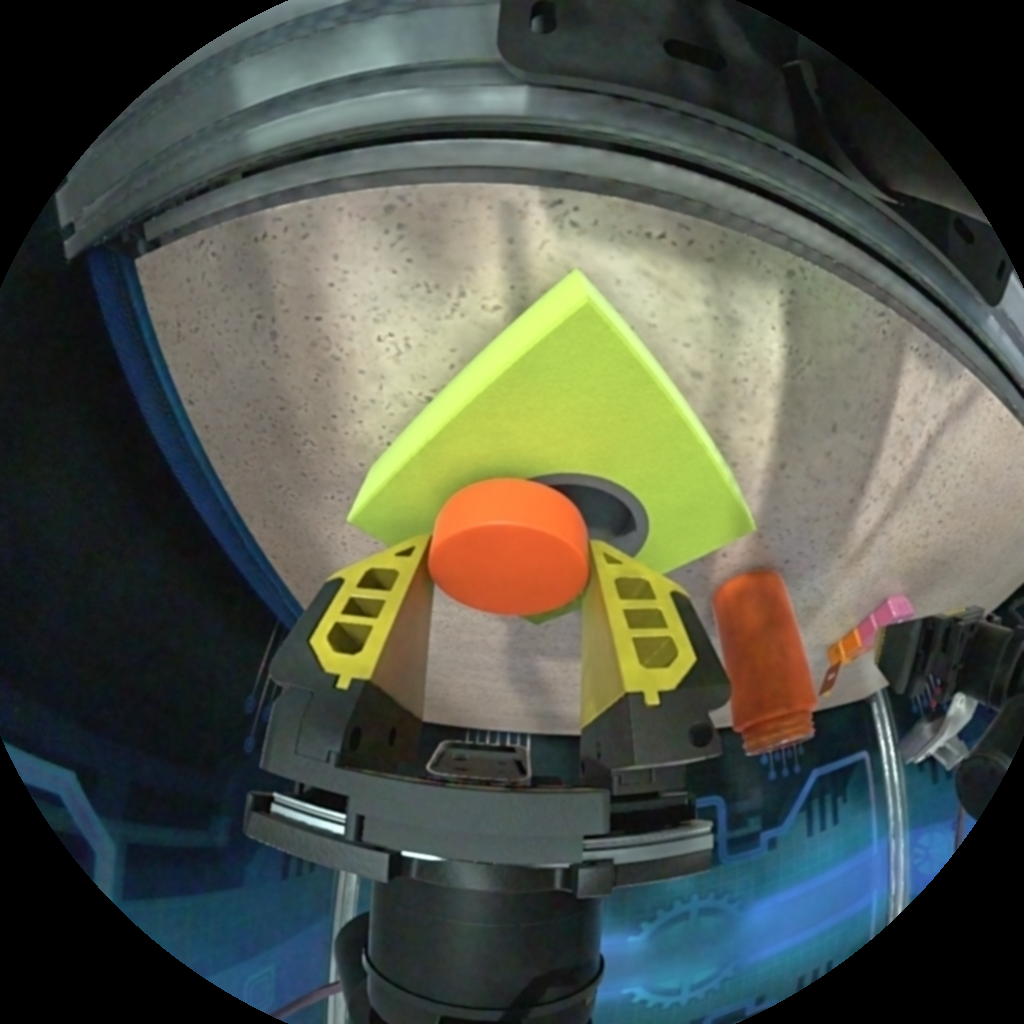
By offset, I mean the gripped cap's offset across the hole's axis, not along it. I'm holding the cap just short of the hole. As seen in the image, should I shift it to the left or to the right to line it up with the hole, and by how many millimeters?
To the right, 19 mm

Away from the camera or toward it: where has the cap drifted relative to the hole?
Toward it
